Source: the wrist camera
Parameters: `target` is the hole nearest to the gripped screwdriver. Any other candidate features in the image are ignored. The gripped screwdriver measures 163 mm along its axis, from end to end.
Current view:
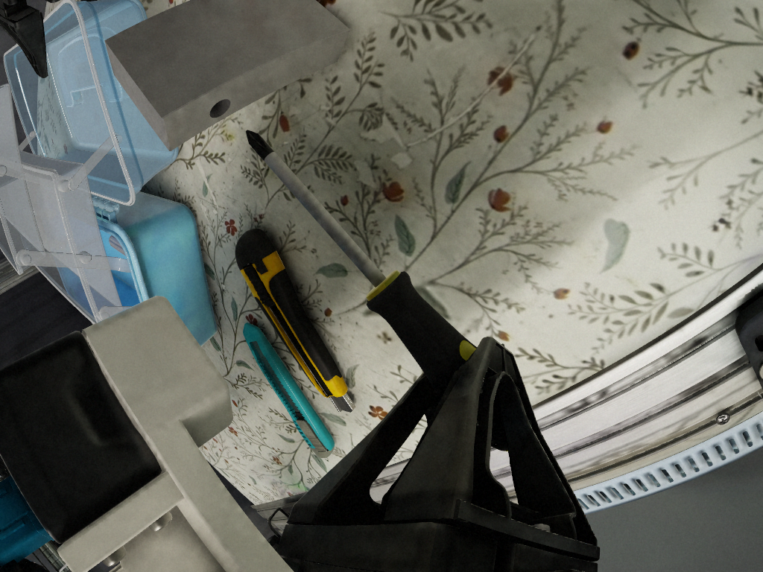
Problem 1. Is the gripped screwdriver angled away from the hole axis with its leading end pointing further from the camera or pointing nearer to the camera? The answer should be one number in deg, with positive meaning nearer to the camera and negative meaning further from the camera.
+1
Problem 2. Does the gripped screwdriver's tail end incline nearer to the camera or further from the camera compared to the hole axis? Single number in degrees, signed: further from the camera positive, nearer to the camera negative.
+1
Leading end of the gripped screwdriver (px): (246, 130)
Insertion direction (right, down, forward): [-0.66, -0.75, -0.06]
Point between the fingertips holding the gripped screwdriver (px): (465, 367)
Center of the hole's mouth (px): (220, 108)
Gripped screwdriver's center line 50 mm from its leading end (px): (331, 226)
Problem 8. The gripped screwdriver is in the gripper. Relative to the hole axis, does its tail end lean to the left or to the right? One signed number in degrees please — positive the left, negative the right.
0
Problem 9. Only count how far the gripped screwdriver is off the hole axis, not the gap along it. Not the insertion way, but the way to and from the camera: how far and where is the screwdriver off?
12 mm too close to the camera
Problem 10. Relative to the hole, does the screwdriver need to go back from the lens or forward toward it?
Back from the lens, 12 mm.
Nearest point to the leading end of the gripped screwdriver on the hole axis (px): (251, 144)
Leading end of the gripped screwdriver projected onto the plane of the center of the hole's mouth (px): (214, 93)
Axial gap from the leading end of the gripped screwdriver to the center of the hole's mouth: 24 mm
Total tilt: 1°
